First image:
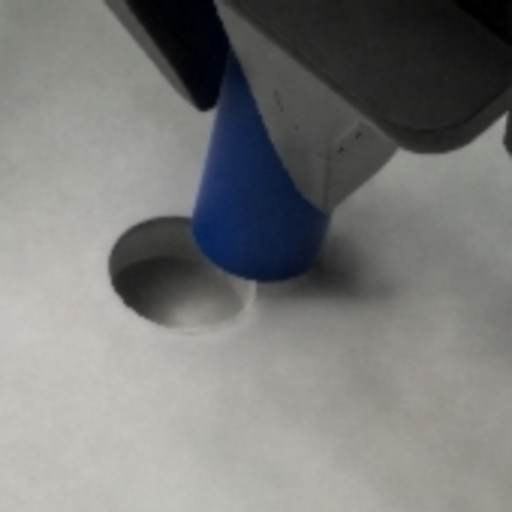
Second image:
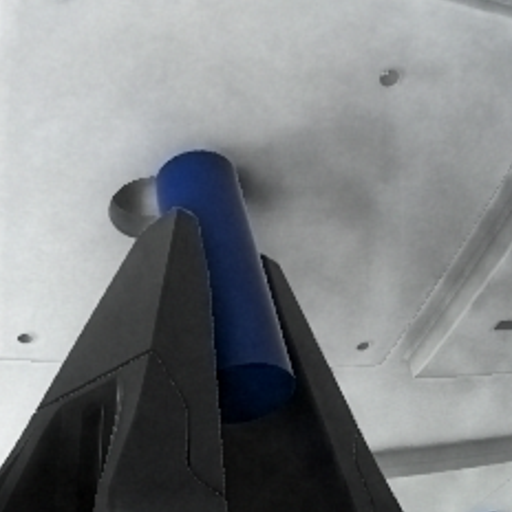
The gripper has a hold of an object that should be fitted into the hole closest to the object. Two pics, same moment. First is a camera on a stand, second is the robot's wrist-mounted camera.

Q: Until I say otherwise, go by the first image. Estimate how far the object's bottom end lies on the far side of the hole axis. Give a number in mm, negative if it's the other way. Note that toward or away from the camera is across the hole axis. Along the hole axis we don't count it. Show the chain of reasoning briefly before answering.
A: The first image: leading end at (257, 233), hole at (182, 271)
The second image: leading end at (195, 181), hole at (152, 210)
Let g be the gap along the axis, d the offset away from the first image's camera, and s the offset to the right in the first image
s ≈ 7.6 mm
In the first image it looks 6.3 mm out along the axis: 0.66 g + 0.75 d - 0.01 s = 6.3
In the second image it looks -4.6 mm out along the axis: 0.69 g - 0.72 d + 0.13 s = -4.6
Solving: g = 0.4 mm, d = 8.1 mm
Final answer: 8.1
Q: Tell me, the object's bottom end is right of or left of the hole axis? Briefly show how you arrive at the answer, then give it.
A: Leading end at (257, 233), hole at (182, 271)
Gap along the axis ≈ 0.4 mm
Pushed straight in, it lands at (257, 236)
Its miss has a component of 64.5 px right
Scale that way ≈ 8.47 px/mm
Offset = 64.5 / 8.47 = 7.6 mm
Final answer: Right
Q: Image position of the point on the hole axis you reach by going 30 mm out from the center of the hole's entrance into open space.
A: (220, 99)
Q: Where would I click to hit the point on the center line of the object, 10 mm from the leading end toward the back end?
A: (271, 177)
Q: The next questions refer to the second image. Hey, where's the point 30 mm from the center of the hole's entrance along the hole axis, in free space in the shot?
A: (167, 330)
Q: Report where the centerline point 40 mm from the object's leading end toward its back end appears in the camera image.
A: (231, 348)
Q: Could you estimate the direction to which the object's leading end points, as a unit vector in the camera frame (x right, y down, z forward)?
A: [-0.17, -0.66, 0.73]
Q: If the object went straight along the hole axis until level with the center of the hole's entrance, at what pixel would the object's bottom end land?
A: (195, 180)
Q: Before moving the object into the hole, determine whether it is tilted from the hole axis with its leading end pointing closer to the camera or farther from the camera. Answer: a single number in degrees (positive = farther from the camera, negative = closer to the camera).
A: 1
